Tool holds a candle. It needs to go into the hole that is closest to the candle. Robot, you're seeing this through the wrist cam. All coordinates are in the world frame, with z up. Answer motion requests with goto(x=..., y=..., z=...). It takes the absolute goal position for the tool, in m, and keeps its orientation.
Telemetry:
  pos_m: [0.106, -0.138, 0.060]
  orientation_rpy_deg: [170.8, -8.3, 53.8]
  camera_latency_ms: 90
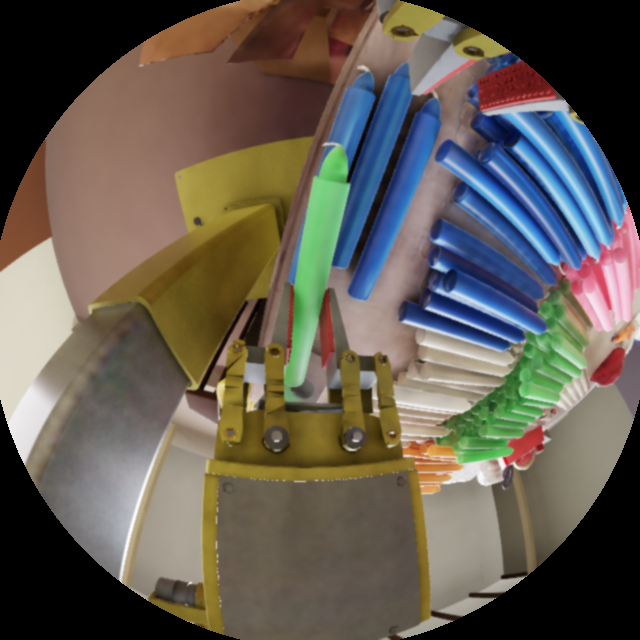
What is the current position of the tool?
[0.106, -0.138, 0.060]
